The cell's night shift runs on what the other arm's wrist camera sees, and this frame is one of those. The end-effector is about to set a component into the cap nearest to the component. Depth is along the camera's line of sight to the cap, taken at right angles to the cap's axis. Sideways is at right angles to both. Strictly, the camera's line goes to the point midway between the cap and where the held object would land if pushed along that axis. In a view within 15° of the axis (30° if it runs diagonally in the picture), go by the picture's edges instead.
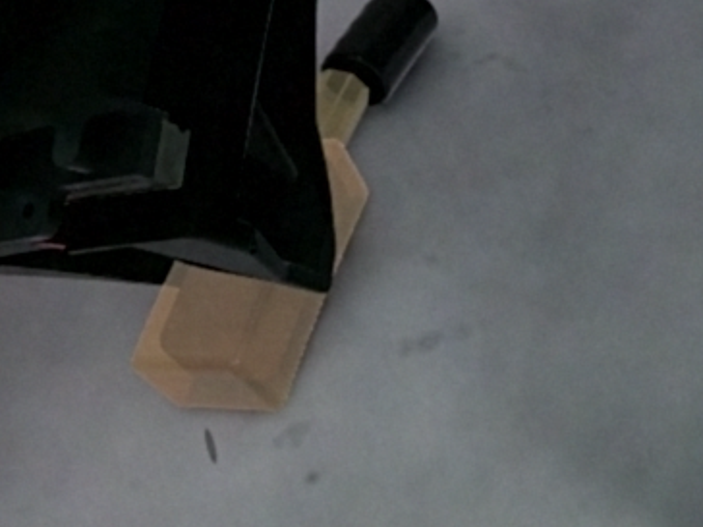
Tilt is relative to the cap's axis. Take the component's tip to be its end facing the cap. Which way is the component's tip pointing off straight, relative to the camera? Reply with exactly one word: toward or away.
away
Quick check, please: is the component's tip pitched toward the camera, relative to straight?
No
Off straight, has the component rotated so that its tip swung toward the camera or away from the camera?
Away from the camera
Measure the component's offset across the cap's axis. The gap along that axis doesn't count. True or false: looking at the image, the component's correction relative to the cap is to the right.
True
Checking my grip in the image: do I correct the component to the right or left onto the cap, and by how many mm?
Right, 1.7 mm
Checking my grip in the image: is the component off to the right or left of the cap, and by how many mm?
Left, 1.7 mm
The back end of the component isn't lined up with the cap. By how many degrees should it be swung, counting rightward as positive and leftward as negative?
-5°
